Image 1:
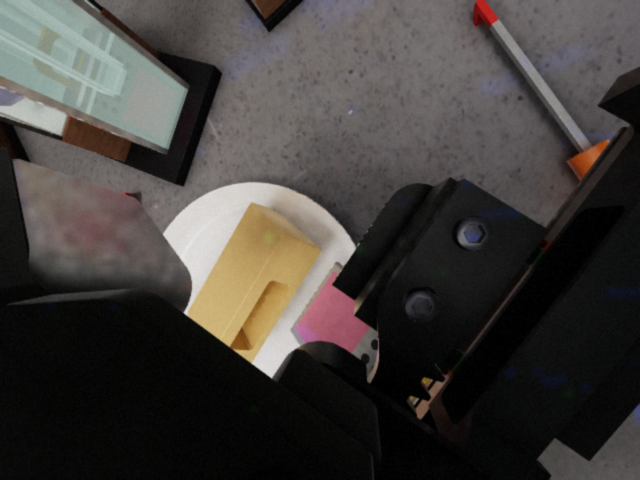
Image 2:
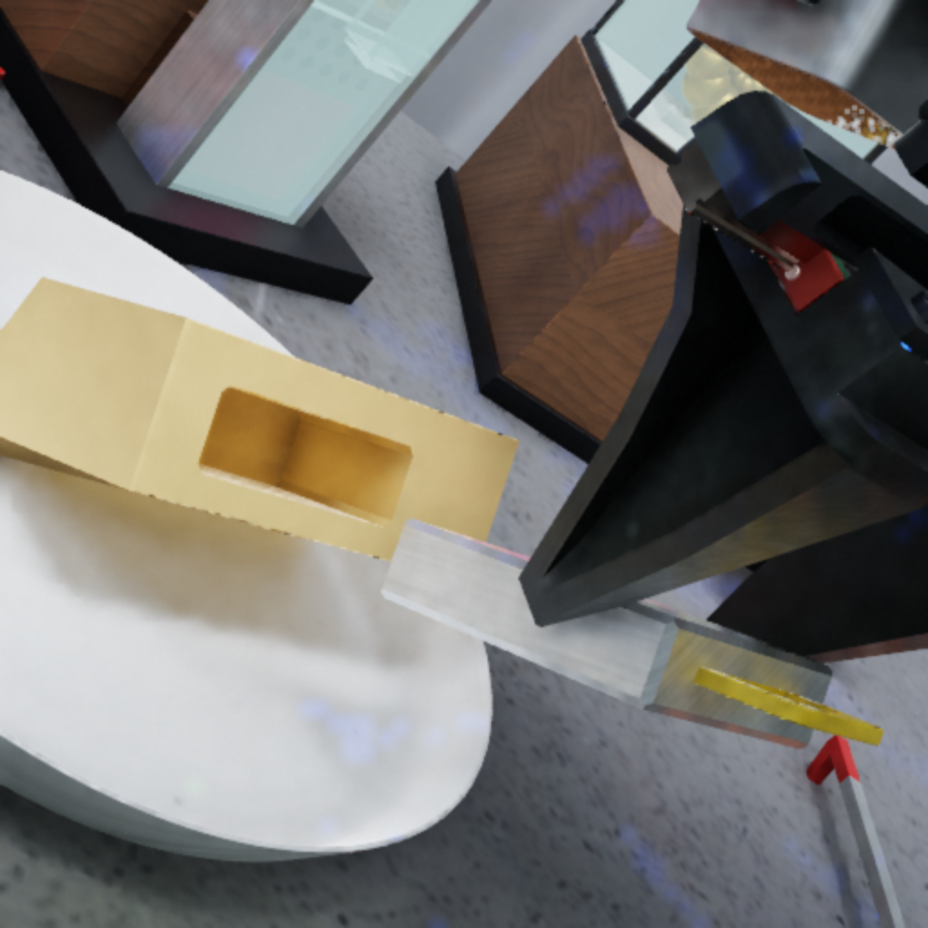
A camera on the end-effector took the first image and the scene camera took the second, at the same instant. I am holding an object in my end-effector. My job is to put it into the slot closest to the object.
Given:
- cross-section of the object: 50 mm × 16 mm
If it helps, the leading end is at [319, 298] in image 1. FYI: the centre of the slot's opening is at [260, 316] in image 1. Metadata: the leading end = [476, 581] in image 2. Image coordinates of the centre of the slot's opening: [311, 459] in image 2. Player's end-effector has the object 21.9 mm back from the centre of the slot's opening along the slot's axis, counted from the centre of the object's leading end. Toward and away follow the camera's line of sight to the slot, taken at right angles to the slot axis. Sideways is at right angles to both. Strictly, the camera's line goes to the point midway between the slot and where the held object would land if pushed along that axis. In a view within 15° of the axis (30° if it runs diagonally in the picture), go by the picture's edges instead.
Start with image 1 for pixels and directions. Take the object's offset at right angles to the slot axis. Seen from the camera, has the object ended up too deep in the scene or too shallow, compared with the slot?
Too shallow
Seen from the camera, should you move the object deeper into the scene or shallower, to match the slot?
Deeper
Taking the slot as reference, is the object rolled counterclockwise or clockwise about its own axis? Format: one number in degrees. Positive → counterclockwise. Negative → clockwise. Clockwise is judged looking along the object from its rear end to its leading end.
-0.9
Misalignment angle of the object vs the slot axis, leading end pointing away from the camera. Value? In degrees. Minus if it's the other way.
-0.8
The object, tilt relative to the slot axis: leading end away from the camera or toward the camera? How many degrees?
Toward, 0.8°
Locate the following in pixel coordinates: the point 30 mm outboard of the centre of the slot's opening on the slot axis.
[281, 351]
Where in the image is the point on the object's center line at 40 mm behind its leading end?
[363, 347]
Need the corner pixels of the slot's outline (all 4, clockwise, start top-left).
[270, 279], [291, 285], [251, 350], [228, 349]
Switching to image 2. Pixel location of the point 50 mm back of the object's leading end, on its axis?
[661, 654]
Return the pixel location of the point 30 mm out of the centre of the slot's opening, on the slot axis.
[411, 494]
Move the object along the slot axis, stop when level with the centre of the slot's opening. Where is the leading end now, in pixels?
[404, 553]
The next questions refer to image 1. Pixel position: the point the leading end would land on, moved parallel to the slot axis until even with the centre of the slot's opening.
[301, 278]
